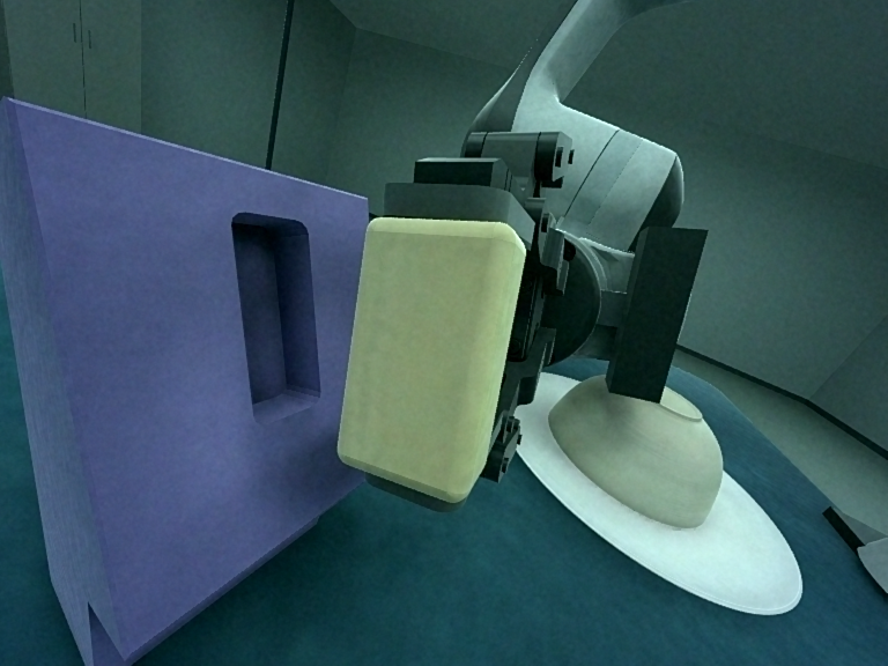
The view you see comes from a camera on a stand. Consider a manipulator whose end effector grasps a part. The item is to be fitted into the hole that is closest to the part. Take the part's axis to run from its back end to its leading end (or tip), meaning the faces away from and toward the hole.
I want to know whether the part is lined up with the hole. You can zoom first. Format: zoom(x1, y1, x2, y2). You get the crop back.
zoom(170, 180, 570, 580)
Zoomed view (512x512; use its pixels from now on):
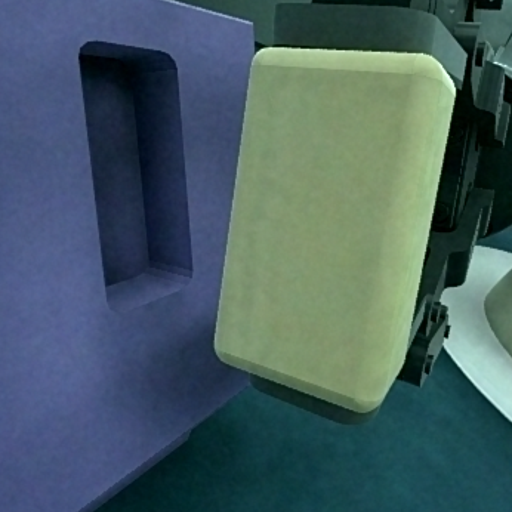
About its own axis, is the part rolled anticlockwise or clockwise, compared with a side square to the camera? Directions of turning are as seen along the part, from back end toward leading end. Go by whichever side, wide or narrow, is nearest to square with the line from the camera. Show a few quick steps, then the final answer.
Across its leading end, its midline runs from (238, 339) to (277, 58)
Square to the camera, that would run from (219, 348) to (293, 68)
So it's rolled about 12° anticlockwise
So: Anticlockwise
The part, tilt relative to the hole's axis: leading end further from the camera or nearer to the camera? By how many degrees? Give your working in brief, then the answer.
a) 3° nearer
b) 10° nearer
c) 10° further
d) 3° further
If it were straight, the part would be seen about 47° from end-on
It's seen about 57° from end-on
Its back end leans 57 - 47 = 10° further from the camera, so its leading end points nearer to the camera
So: b
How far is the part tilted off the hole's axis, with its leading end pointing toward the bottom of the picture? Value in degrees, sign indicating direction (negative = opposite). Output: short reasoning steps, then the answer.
Leading end at (257, 205)
20 mm back along its center line: (386, 236)
If it were straight, that would be at (379, 219)
The difference has a component of 17.6 px toward the bottom of the picture
At about 7.97 px/mm, that's 17.6 / 7.97 = 2.2 mm
Its back end leans asin(2.2 / 20) = 6° that way, so its leading end points toward the top of the picture
So: -6
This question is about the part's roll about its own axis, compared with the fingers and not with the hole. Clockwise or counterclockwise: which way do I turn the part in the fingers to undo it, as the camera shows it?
counterclockwise
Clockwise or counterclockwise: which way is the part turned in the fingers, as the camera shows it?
clockwise
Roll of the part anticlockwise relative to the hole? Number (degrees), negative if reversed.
-7
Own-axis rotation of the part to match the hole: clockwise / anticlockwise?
Anticlockwise
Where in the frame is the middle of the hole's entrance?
(144, 179)
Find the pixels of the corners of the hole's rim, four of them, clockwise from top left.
(76, 37), (176, 53), (194, 284), (108, 318)
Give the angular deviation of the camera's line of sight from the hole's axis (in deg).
33°
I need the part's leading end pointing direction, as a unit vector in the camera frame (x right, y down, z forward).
[-0.91, -0.20, 0.35]
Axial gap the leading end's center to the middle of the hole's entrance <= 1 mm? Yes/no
No
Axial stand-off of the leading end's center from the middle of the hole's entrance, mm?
26.8 mm
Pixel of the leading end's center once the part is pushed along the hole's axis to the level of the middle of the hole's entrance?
(145, 191)
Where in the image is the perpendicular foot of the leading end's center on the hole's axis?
(255, 190)
